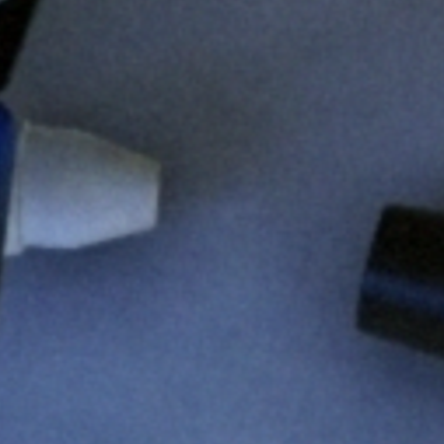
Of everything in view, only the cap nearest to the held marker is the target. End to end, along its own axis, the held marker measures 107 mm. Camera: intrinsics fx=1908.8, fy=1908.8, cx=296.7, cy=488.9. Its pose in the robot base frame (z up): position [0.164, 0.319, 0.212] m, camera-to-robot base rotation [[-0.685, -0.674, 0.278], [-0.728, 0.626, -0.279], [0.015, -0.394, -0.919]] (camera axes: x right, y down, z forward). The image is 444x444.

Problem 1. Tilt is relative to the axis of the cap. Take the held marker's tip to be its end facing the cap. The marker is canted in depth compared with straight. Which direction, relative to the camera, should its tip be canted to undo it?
Toward the camera

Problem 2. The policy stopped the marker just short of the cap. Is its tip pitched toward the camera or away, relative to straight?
Its tip is pitched away from the camera.

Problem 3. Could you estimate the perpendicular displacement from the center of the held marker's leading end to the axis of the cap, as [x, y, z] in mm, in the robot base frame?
[-1.4, 2.2, -0.5]

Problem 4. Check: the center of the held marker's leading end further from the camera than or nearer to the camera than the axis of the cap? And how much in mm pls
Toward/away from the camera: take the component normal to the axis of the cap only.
Can't tell exactly from this view: probably between 3 mm nearer and 17 mm further. I'd look again from closer, or from another side.

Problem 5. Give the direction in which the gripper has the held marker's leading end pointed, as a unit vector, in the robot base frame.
[-0.71, -0.70, -0.05]

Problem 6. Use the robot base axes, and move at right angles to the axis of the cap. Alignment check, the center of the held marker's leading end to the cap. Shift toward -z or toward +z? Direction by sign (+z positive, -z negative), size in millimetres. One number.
-1

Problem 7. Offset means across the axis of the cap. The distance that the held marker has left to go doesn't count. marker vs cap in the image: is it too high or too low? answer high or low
high

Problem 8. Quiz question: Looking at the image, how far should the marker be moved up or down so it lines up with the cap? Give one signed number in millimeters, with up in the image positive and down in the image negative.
-3 mm

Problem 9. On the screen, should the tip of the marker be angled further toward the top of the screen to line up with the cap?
No

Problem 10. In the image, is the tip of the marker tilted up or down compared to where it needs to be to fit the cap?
up
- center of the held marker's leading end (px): (156, 194)
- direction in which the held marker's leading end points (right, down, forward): [1.00, 0.06, 0.04]
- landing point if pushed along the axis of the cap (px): (377, 247)
